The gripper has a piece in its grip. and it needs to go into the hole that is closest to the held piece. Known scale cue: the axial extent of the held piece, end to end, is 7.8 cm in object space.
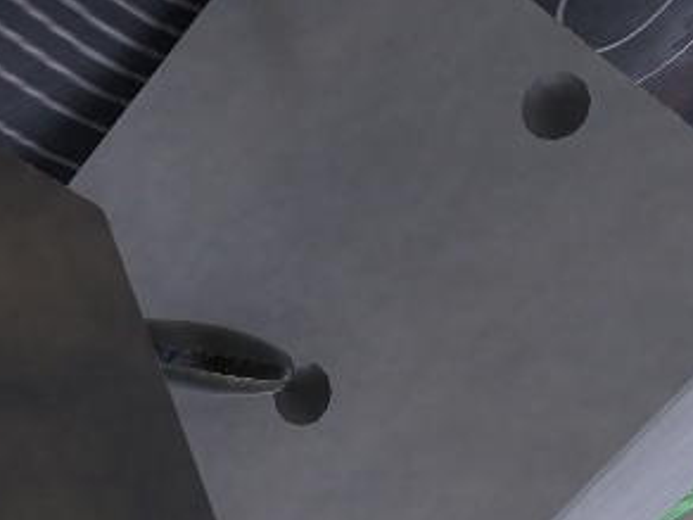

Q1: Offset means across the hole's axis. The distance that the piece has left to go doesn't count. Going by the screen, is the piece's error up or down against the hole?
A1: The error is up on the screen.

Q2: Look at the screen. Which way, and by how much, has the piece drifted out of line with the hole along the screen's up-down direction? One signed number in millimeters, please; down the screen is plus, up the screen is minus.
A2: -1.9 mm

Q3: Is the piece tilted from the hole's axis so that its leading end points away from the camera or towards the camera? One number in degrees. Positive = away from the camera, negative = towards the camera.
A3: 0

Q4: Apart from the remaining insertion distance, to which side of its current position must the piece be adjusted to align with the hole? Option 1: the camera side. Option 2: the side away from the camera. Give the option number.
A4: 2

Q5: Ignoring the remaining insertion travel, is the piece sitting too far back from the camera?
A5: No.
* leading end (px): (274, 370)
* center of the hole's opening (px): (302, 393)
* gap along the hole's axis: 12.7 mm
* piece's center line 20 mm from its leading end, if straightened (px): (172, 348)
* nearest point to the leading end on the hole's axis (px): (248, 382)
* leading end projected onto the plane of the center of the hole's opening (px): (326, 381)
